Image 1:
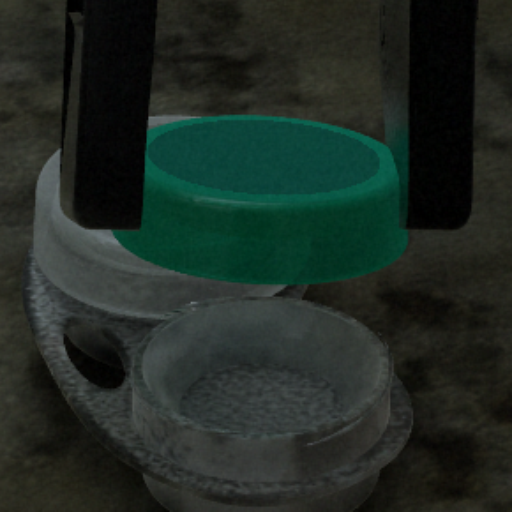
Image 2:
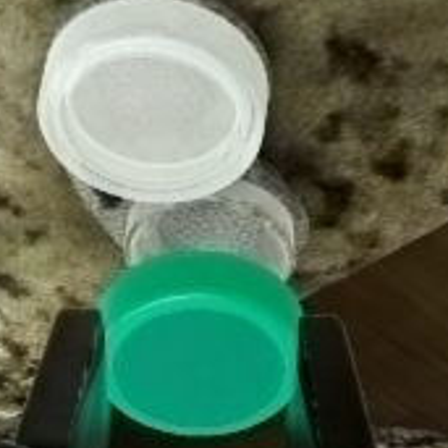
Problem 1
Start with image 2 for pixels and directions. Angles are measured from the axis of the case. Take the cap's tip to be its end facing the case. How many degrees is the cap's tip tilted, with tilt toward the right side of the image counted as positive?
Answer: -3°
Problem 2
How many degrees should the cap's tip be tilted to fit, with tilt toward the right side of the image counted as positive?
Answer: 3°
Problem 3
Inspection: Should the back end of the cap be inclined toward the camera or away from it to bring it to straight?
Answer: The back end should be inclined 12° away from the camera.
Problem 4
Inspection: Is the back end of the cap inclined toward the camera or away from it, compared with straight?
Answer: The back end is inclined 12° toward the camera.
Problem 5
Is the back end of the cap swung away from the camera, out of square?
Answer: No
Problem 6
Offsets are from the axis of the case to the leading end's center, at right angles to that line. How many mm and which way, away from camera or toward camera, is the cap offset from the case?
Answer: 2 mm toward the camera.
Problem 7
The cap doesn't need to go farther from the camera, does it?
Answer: Yes, it does.
